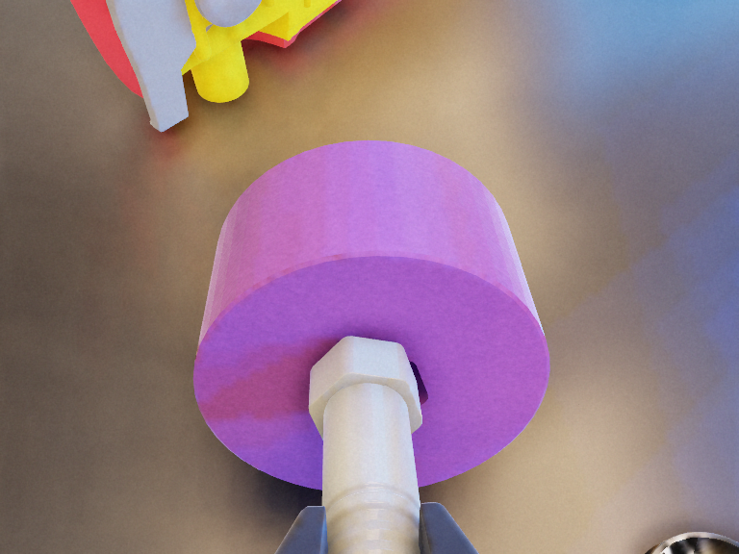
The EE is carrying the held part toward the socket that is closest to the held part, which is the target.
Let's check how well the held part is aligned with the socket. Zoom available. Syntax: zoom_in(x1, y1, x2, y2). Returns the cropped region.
zoom_in(120, 174, 500, 554)
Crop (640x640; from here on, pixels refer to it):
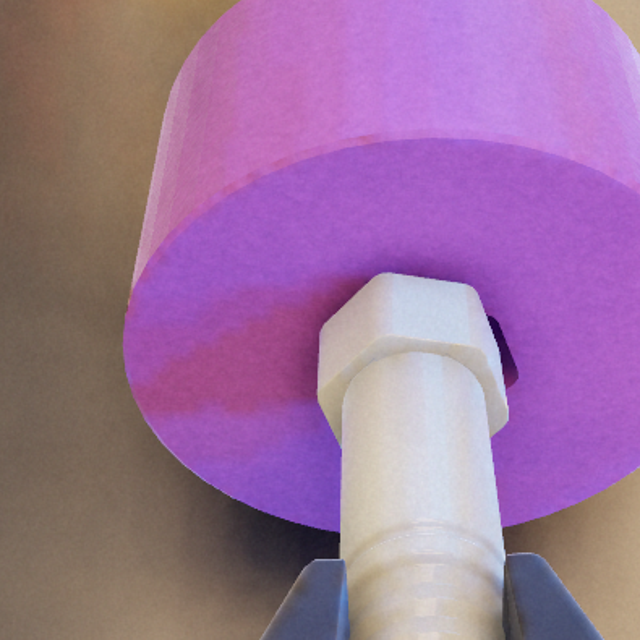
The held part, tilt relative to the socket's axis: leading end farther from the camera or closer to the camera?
farther
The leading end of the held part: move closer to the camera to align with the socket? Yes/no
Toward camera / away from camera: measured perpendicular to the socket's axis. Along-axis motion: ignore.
no
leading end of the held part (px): (410, 342)
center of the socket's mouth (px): (425, 368)
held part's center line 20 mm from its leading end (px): (417, 469)
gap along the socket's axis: 3.0 mm
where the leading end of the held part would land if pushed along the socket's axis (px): (409, 323)
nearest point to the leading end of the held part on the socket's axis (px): (427, 387)
